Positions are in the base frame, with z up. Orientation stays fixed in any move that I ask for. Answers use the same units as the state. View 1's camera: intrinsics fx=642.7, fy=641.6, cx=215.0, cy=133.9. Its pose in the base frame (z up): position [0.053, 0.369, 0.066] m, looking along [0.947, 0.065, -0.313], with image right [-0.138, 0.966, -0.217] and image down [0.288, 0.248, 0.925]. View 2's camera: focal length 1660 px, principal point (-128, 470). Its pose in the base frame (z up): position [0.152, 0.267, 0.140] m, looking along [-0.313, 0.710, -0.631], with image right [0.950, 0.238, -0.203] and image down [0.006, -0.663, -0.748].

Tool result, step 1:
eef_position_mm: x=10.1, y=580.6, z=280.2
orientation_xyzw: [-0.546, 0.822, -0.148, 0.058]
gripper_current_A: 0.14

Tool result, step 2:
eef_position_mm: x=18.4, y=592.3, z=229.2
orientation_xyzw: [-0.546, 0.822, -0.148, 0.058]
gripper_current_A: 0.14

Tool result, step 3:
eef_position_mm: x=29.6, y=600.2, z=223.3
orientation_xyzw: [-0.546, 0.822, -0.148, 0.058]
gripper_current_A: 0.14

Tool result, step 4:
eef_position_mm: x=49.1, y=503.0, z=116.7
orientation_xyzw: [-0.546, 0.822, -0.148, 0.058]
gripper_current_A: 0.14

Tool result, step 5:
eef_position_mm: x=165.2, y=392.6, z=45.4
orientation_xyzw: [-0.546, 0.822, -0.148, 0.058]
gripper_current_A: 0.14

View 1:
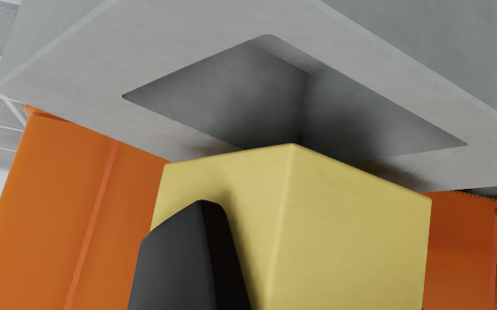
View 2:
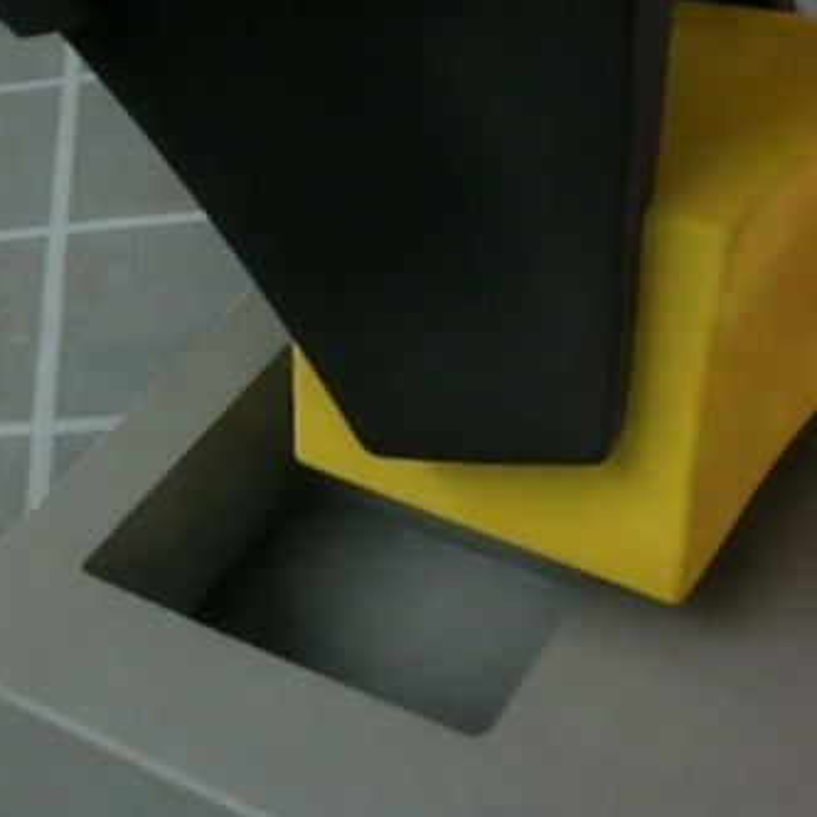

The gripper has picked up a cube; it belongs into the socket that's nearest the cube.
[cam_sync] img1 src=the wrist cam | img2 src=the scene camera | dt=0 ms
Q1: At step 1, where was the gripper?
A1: x=10.1, y=580.6, z=280.2
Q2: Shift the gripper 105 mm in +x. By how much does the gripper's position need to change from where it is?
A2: x=105.0, y=0.0, z=0.0
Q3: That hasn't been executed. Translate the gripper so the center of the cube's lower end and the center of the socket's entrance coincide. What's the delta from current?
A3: x=-16.7, y=-6.9, z=-4.3
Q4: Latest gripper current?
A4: 0.14 A
